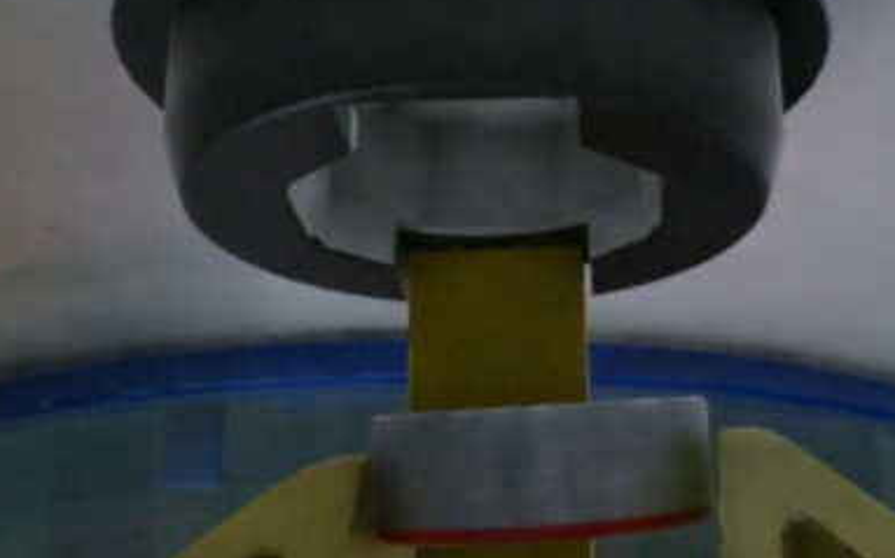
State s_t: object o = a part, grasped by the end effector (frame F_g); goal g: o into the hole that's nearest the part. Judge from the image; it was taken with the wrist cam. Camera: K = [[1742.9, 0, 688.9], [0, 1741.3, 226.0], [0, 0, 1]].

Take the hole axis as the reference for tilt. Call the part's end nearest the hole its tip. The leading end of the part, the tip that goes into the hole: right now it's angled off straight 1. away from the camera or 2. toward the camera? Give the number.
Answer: 2

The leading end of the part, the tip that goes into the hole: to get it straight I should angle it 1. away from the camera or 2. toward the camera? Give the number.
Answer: 1

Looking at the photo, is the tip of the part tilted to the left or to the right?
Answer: To the left.

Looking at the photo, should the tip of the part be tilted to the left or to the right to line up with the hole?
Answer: To the right.

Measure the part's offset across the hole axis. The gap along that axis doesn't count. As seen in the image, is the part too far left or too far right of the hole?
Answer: Too far right

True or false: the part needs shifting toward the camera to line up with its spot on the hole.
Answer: False

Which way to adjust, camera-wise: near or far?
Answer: Far.
